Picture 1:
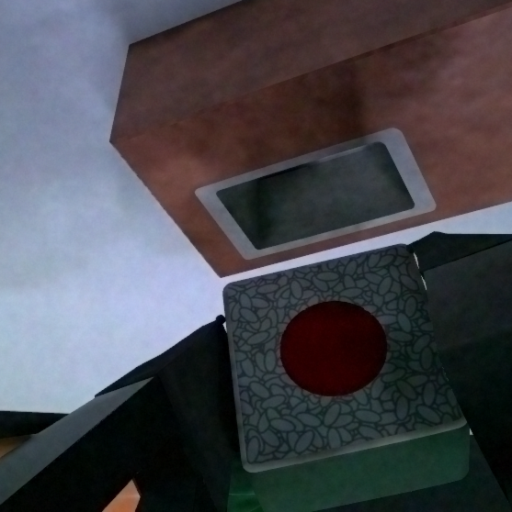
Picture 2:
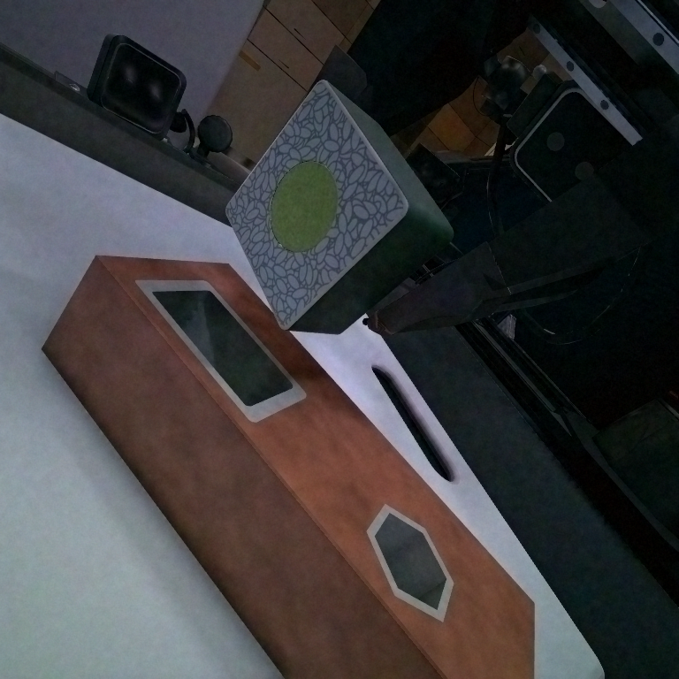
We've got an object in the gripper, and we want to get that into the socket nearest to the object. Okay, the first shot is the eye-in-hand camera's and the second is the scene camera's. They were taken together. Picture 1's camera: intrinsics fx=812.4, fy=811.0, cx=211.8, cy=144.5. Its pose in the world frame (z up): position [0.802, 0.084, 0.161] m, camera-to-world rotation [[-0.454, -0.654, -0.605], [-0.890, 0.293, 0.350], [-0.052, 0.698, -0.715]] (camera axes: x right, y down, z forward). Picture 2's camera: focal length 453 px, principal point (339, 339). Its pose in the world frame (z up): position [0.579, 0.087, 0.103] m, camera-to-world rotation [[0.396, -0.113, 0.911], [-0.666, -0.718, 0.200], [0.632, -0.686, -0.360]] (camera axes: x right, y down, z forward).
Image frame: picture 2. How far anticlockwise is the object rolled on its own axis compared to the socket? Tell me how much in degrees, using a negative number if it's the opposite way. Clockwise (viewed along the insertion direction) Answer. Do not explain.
-14.4

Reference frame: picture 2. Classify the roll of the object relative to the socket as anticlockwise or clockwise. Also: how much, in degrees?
14.4 degrees clockwise

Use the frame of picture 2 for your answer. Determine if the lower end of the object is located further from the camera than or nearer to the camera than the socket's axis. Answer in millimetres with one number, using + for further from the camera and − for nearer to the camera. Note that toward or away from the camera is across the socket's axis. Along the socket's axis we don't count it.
0

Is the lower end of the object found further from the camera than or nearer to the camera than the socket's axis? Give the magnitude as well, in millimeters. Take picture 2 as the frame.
0 mm

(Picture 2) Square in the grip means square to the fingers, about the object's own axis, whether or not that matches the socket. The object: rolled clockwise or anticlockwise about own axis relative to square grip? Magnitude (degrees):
15.9 degrees clockwise

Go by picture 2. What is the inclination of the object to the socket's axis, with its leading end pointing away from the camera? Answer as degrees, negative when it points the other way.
+7.9

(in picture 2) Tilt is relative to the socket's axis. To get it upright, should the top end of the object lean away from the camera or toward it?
away

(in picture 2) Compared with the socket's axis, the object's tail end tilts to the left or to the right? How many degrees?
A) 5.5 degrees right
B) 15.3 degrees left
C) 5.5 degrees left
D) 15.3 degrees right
A

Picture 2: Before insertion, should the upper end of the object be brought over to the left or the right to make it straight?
left

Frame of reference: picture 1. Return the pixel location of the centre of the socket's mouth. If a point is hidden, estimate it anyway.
(315, 199)

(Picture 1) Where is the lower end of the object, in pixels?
(320, 289)

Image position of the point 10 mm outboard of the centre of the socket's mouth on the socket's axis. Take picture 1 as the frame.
(317, 234)

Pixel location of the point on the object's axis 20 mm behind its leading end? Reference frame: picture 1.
(343, 380)

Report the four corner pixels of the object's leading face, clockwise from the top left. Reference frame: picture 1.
(220, 281), (408, 238), (413, 297), (240, 335)

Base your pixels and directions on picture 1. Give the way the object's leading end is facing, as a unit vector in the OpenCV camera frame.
[-0.12, -0.70, 0.70]

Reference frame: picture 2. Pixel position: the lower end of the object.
(280, 274)

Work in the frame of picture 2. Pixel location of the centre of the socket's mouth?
(226, 342)

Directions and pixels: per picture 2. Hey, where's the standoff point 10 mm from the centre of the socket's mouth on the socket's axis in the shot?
(247, 315)

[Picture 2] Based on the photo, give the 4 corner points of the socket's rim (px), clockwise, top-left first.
(150, 291), (210, 290), (295, 387), (247, 407)

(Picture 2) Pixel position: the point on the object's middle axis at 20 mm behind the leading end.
(336, 218)

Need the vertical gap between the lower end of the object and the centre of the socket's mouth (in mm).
24

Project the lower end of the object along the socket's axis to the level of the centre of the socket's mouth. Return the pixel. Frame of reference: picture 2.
(226, 342)

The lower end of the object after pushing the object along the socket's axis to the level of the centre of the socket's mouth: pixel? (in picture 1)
(315, 199)

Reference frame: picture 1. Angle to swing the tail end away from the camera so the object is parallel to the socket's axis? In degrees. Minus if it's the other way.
-1.9

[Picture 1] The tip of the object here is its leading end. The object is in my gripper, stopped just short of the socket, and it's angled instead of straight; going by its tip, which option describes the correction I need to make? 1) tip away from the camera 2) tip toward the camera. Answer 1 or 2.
1

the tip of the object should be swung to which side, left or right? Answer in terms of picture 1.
right

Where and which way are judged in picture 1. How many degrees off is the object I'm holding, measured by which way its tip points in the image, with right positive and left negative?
-9.4°
